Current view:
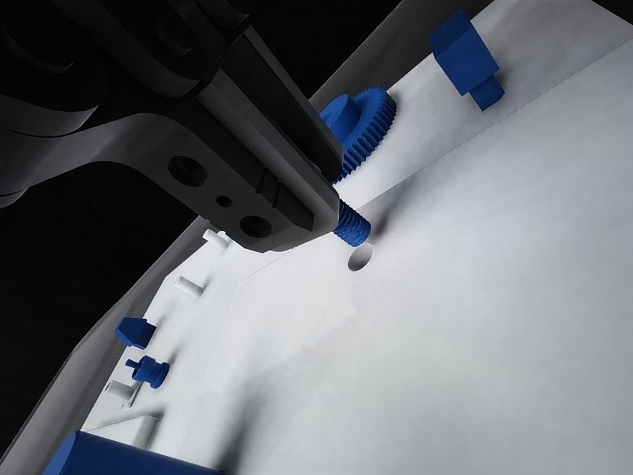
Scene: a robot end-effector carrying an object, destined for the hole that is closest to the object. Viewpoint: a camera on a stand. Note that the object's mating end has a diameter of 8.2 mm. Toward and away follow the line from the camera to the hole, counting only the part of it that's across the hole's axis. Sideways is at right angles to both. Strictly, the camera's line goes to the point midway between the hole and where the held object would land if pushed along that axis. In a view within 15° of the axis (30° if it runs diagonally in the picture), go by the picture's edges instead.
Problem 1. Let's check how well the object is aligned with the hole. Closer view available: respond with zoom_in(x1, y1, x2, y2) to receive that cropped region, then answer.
zoom_in(320, 210, 420, 310)
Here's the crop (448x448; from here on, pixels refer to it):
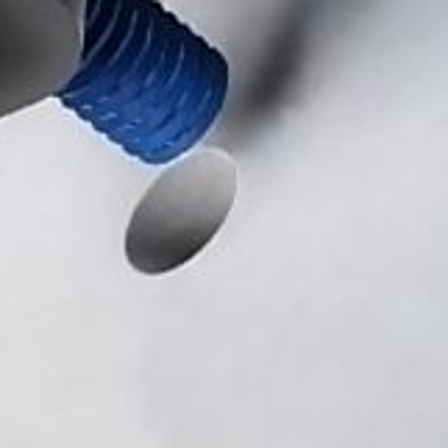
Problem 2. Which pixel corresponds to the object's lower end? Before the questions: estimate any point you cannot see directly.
(179, 107)
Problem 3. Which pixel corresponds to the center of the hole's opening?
(178, 209)
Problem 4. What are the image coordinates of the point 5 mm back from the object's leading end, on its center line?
(121, 62)
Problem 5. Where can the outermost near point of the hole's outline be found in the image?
(210, 237)
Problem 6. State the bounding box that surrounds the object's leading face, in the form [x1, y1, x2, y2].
[129, 50, 232, 166]
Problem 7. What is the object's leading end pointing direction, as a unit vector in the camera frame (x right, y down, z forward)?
[0.73, 0.53, 0.43]
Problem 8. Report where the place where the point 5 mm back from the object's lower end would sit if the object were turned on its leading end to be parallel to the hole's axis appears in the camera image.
(123, 60)
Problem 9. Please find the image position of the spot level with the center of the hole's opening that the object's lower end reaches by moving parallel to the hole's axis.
(235, 154)
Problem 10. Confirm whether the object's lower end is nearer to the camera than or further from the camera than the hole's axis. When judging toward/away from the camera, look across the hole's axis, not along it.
nearer
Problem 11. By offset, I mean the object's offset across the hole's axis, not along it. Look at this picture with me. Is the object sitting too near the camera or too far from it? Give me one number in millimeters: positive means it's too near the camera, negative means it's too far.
+1.0 mm
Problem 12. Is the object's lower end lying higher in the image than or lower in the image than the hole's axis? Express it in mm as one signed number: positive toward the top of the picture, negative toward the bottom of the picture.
4.9
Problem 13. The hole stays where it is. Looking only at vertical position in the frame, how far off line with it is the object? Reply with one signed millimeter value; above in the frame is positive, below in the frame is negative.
+4.9 mm
